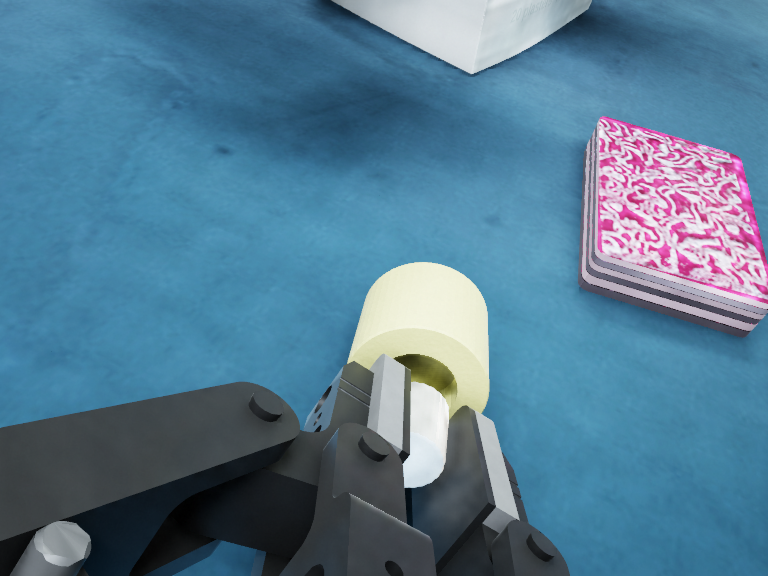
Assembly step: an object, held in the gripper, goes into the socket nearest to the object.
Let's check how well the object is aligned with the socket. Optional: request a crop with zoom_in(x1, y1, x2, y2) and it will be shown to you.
zoom_in(340, 320, 520, 500)
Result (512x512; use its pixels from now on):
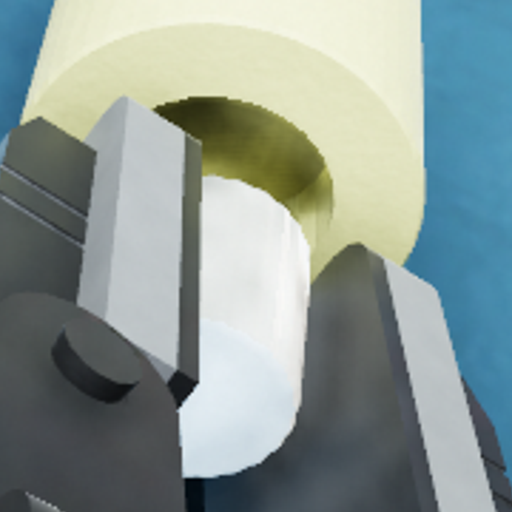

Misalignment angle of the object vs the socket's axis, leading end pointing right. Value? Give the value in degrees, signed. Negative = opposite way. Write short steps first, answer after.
Leading end at (209, 255)
10 mm back along its center line: (196, 340)
If it were straight, that would be at (198, 341)
The difference has a component of 1.8 px left
At about 13.56 px/mm, that's 1.8 / 13.56 = 0.1 mm
Its tail end leans asin(0.1 / 10) = 1° that way, so its leading end points right
Answer: +1

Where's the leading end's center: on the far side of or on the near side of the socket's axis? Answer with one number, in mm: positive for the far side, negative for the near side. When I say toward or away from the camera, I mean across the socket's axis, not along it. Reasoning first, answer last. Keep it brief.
Leading end at (209, 255), socket at (215, 195)
Gap along the axis ≈ 4.2 mm
Pushed straight in, it lands at (213, 221)
Its miss has a component of 26.7 px to the far side
Scale that way ≈ 9.98 px/mm
Offset = 26.7 / 9.98 = 2.7 mm
Answer: +2.7

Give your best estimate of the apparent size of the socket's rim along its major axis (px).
239

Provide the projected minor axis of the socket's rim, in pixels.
189

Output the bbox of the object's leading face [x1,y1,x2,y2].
[108, 173, 310, 333]

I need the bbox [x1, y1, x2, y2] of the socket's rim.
[97, 96, 334, 287]

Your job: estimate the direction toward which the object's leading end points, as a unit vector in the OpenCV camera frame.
[0.13, -0.48, 0.87]

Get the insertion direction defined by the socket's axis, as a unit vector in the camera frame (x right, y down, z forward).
[0.12, -0.48, 0.87]

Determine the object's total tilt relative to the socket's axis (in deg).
1
